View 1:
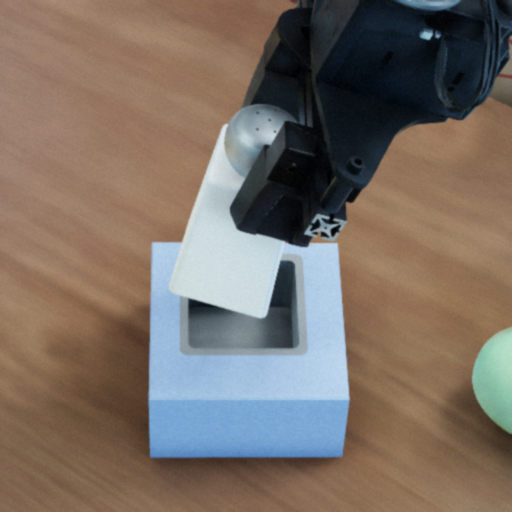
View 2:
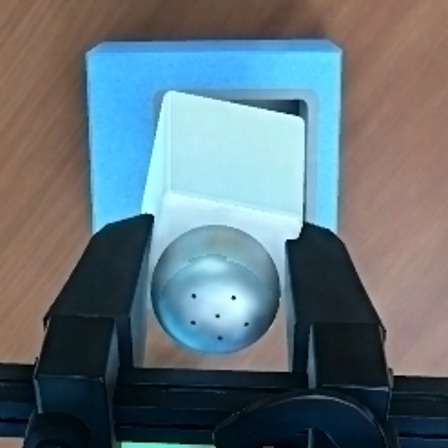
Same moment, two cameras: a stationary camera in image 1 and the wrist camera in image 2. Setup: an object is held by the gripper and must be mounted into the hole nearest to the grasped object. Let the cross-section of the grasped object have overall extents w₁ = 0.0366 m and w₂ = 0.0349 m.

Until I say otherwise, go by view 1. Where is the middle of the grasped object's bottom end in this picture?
(226,269)
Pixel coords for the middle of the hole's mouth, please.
(242,303)
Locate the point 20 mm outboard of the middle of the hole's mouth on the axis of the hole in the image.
(244,267)
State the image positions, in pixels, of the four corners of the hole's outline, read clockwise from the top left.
(188,260), (294,260), (299,348), (188,348)
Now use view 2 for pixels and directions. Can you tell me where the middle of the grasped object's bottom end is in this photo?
(221,163)
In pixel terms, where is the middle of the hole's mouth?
(235,166)
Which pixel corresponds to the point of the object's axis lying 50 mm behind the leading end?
(219,255)
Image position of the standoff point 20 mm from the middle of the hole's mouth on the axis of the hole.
(236,183)
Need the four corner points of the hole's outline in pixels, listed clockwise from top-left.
(163,100), (308,98), (305,231), (166,231)
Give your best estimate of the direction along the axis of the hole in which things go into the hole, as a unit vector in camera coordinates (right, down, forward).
[0.06, -0.24, 0.97]
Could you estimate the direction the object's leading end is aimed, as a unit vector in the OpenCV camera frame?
[0.06, -0.41, 0.91]
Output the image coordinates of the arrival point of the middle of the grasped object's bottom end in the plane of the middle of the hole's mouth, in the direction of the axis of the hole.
(221,145)
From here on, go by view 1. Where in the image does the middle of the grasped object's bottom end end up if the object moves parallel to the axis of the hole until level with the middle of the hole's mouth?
(225,312)
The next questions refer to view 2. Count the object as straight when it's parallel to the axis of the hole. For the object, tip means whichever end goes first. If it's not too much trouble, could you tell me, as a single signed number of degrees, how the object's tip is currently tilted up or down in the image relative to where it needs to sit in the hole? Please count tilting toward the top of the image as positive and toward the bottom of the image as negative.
+9.8°
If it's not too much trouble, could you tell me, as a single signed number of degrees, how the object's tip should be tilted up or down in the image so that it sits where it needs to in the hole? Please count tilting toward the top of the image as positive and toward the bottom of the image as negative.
-9.8°
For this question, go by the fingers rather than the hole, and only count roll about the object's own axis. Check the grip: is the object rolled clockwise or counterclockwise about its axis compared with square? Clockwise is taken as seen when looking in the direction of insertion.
Clockwise
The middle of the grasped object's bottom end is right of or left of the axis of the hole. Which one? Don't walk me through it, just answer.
Left
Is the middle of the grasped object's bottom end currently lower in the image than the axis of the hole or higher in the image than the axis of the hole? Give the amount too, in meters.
Higher, 0.0064 m
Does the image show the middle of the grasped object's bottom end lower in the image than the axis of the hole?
No
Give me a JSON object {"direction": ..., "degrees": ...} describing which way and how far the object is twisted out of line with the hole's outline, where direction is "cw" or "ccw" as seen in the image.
{"direction": "cw", "degrees": 12.5}
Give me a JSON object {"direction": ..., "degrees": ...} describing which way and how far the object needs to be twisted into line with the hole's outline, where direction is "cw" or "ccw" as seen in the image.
{"direction": "ccw", "degrees": 12.5}
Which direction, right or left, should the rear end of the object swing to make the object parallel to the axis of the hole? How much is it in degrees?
0.0°
